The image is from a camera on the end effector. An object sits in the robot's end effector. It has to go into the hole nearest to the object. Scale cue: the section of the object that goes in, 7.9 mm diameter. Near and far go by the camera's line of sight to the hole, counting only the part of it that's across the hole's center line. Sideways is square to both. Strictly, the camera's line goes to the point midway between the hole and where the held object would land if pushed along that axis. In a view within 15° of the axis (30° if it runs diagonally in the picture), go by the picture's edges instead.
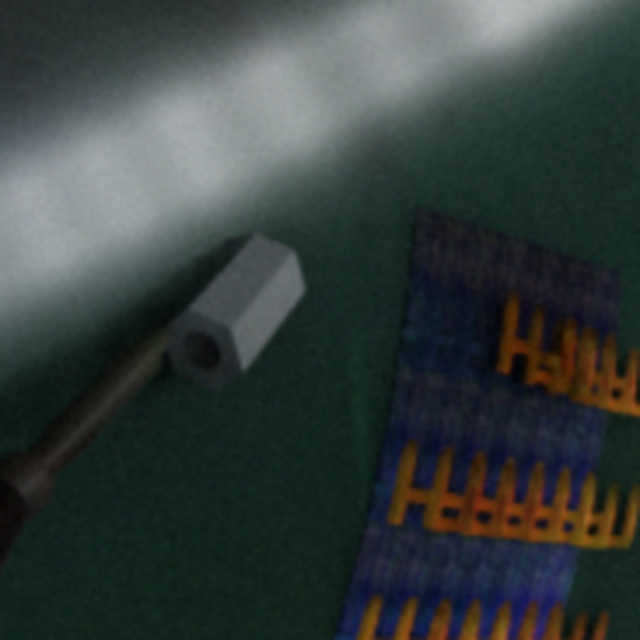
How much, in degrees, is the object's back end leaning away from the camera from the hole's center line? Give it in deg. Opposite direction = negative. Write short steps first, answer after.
If it were straight, the object would be seen about 43° from end-on
It's seen about 40° from end-on
Its back end leans 43 - 40 = 3° closer to the camera, so its leading end points farther from the camera
So: -3
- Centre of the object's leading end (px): [170, 326]
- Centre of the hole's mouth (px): [201, 350]
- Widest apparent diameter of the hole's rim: 44 px
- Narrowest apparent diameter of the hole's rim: 32 px
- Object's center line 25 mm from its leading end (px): [115, 386]
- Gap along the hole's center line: 1.4 mm
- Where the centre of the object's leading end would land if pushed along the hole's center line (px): [173, 323]
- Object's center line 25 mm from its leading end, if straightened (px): [110, 388]
